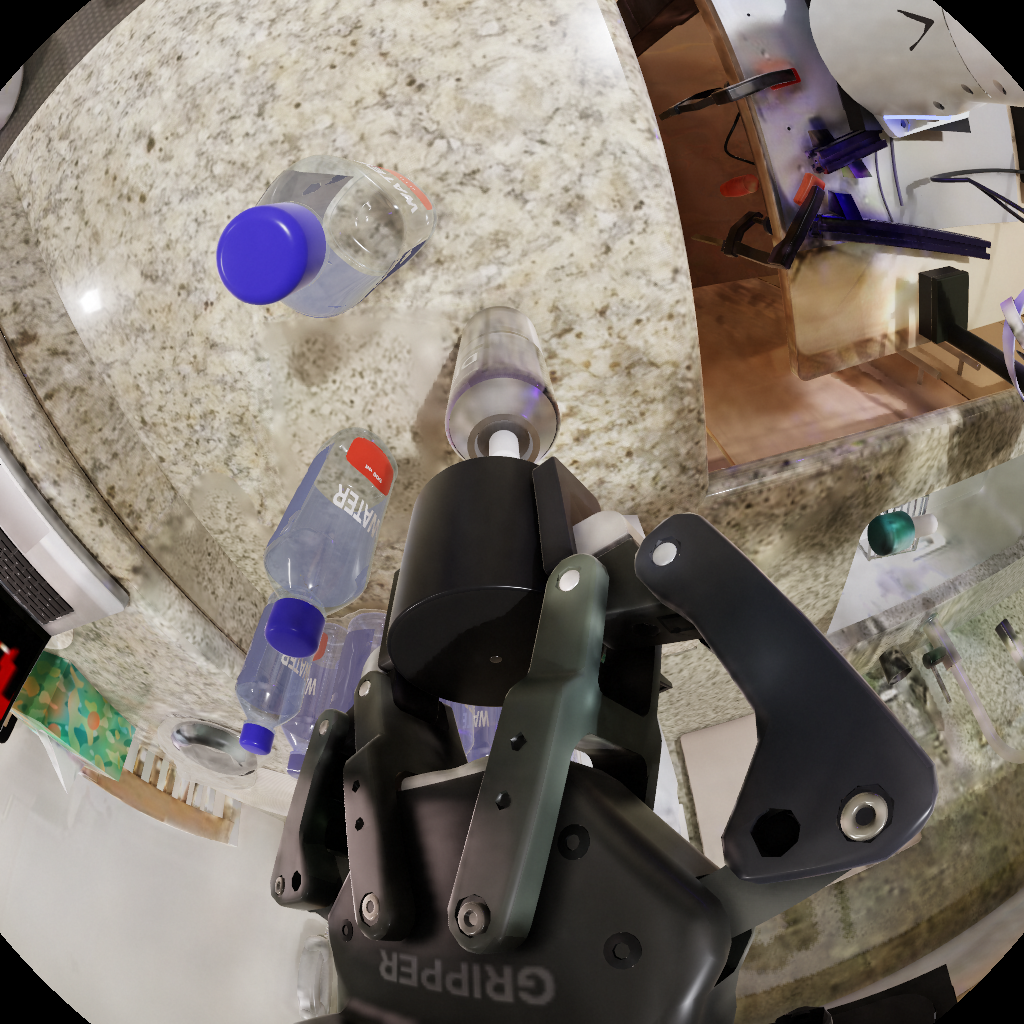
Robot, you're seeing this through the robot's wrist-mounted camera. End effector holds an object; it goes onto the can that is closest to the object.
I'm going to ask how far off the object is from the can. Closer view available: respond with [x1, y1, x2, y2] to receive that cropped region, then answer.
[360, 340, 660, 640]
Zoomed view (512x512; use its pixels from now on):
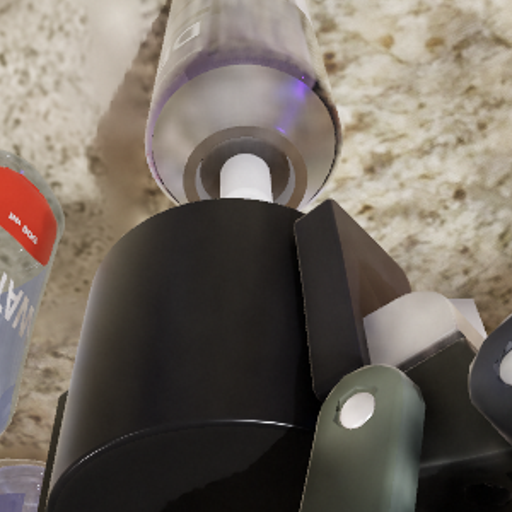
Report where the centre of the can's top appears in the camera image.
(246, 213)
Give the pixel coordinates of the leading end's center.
(231, 319)
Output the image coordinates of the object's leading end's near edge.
(227, 196)
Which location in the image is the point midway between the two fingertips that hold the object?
(224, 327)
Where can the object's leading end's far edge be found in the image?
(235, 416)
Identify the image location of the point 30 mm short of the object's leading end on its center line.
(231, 448)
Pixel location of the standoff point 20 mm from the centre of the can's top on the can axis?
(248, 266)
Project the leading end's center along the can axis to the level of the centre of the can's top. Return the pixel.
(230, 196)
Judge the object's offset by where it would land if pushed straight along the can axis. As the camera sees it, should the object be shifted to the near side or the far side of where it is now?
the far side
